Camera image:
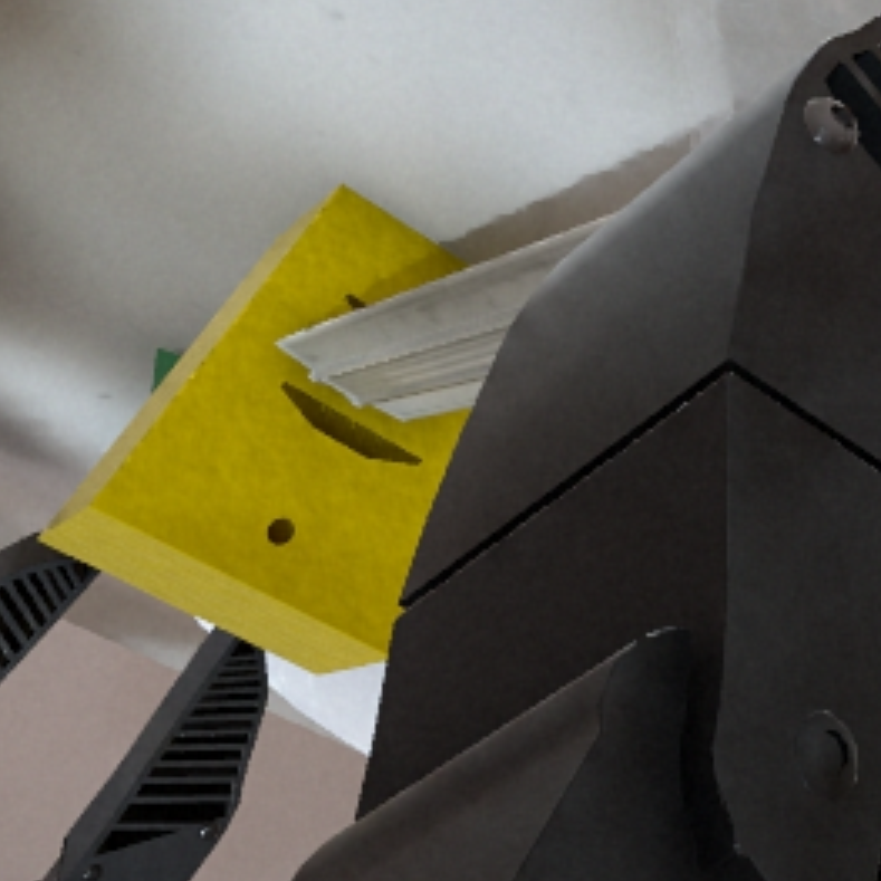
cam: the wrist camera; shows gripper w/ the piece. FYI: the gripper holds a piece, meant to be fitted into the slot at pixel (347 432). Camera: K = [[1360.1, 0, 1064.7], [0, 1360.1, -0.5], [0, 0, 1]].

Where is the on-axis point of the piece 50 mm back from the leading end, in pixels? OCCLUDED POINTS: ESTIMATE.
(421, 363)

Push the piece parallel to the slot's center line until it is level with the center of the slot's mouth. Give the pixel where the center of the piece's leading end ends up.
(334, 388)

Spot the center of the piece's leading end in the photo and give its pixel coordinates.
(338, 386)

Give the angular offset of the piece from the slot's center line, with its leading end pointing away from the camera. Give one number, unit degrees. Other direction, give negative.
4.5

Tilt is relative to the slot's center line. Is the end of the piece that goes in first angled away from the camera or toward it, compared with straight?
away

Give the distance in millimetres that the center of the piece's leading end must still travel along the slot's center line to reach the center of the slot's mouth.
2.1 mm

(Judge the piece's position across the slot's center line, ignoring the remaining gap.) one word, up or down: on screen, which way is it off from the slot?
up

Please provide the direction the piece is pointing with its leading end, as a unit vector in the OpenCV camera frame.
[-0.68, 0.28, 0.68]

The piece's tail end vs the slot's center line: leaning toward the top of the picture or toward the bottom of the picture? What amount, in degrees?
down, 5.1°

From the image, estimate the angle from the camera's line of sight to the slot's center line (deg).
19.9°
